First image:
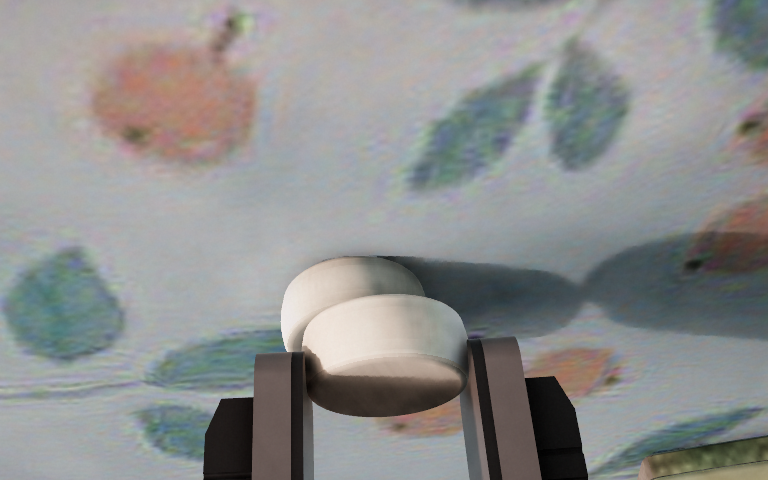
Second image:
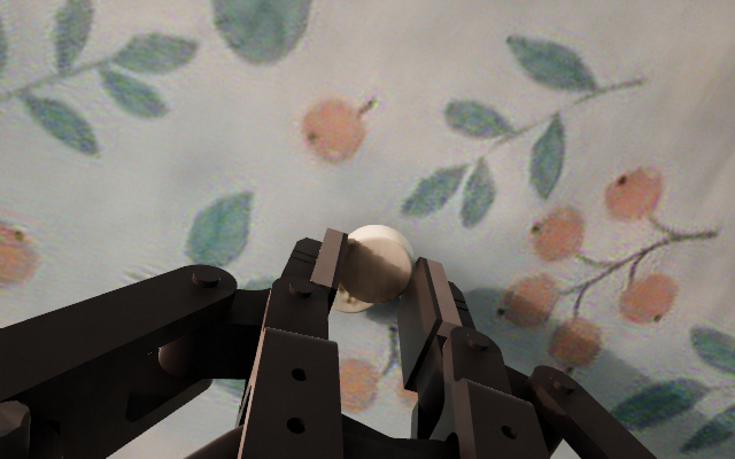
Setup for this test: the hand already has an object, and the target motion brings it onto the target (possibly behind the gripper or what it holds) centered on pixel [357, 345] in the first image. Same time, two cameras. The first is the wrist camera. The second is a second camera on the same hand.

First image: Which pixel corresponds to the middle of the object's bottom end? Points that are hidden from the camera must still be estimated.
(383, 327)
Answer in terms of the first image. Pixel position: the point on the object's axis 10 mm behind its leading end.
(388, 390)
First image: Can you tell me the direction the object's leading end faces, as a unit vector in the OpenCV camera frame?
[-0.07, -0.86, 0.51]
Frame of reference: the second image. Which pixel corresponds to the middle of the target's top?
(351, 283)
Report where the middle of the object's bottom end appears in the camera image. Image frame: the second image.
(375, 257)
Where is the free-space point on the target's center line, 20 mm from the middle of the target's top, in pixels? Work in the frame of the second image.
(352, 308)
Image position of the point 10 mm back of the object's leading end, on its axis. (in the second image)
(375, 271)
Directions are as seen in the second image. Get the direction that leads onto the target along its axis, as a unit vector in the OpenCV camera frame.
[-0.04, -0.26, 0.96]
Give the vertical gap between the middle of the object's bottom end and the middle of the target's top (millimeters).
5 mm
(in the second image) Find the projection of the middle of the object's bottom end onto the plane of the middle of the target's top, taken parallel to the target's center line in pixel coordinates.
(375, 252)
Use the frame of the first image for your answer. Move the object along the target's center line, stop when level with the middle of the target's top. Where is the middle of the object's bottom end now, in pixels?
(380, 298)
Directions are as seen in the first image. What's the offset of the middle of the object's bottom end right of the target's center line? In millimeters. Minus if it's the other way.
4
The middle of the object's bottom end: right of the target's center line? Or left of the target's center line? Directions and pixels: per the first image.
Right
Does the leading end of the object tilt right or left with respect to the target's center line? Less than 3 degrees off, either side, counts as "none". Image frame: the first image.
none
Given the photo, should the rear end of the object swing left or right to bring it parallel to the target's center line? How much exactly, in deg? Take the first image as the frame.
Right, 0.8 degrees
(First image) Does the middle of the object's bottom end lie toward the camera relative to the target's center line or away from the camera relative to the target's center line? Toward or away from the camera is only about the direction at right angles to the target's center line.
Toward
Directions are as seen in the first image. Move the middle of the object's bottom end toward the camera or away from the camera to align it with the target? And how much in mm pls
Away, 13 mm
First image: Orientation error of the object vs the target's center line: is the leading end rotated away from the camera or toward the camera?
Toward
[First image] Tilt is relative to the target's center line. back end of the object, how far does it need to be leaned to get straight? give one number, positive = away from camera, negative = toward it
-7.1°
